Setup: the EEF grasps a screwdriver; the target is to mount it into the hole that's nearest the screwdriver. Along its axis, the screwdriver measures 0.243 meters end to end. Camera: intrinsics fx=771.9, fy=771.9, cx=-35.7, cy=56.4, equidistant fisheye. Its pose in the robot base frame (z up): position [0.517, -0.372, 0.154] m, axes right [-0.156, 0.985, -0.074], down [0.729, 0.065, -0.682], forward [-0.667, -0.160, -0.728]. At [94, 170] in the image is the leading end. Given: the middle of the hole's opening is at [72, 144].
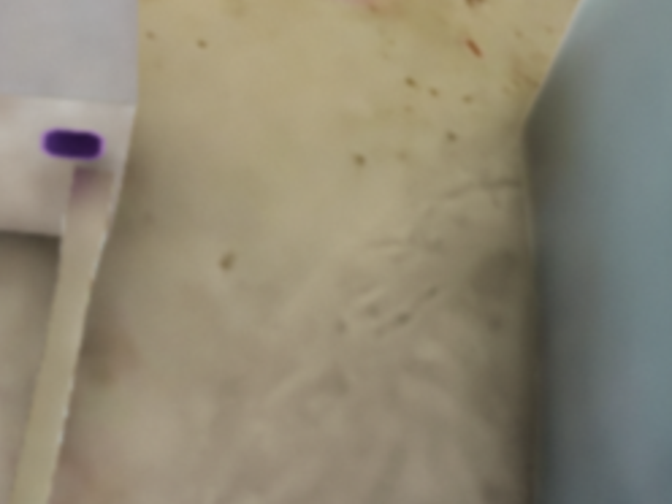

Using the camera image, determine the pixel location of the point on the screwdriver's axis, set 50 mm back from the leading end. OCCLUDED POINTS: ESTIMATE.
[47, 414]
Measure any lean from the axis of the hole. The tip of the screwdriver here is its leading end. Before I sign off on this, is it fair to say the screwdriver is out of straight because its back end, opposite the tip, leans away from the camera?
No
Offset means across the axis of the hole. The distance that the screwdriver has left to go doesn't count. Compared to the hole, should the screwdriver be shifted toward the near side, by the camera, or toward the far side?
Toward the near side, 5.7 mm.
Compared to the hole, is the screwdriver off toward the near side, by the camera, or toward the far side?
Toward the far side, 5.7 mm.
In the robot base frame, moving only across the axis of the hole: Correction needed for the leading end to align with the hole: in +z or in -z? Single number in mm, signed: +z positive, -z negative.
5.7
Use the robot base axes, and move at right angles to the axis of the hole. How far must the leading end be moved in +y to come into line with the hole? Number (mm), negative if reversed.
-4.6
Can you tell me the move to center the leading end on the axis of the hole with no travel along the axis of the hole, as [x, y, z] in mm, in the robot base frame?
[0.0, -4.6, 5.7]
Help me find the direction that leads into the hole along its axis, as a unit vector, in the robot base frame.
[-1.00, 0.00, 0.00]
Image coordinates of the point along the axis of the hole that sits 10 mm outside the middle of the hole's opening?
[68, 188]
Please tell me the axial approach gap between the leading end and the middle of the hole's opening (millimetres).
1.6 mm
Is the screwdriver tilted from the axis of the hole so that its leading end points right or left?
right
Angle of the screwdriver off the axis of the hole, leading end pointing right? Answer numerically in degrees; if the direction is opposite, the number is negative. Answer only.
5
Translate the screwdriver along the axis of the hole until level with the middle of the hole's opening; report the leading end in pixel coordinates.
[95, 163]
